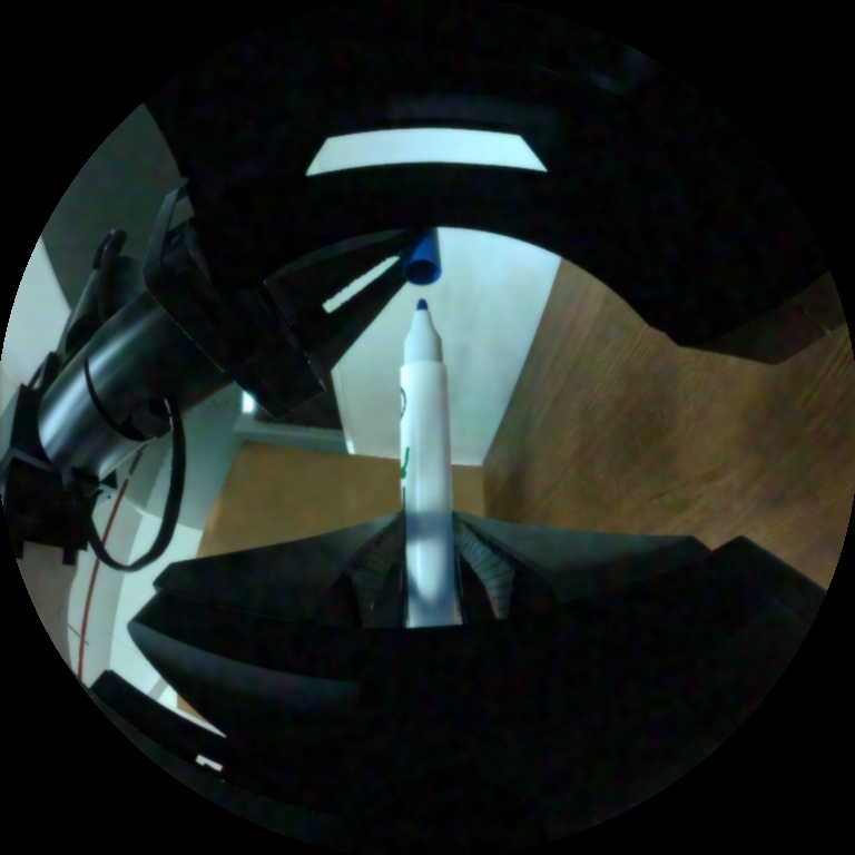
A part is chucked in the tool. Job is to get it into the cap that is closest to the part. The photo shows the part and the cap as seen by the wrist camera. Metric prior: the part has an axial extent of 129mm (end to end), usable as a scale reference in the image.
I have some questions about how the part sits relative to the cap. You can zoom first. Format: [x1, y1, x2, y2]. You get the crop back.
[320, 200, 490, 370]
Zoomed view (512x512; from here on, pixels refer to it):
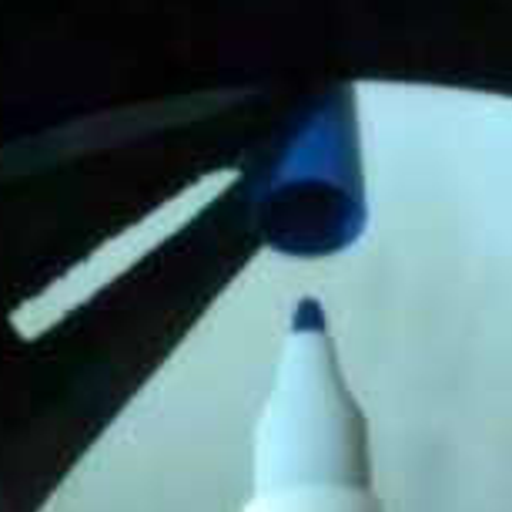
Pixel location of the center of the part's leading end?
[308, 298]
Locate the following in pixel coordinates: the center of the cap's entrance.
[307, 217]
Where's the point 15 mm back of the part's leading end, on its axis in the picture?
[311, 406]
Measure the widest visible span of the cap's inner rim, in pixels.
103
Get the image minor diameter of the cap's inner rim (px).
74
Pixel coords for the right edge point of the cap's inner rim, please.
[360, 218]
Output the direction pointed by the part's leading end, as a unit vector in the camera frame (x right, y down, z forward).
[-0.03, -0.99, 0.16]
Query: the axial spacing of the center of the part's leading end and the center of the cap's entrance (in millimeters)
14.5
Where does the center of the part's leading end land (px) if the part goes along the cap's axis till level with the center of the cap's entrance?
[308, 221]
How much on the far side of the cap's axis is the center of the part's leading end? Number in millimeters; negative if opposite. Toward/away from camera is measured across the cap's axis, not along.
+0.6
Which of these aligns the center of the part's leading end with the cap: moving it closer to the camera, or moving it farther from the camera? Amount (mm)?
0.6 mm closer
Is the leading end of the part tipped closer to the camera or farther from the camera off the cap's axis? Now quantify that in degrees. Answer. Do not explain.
9 deg closer
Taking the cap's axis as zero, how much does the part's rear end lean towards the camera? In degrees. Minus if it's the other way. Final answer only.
-9
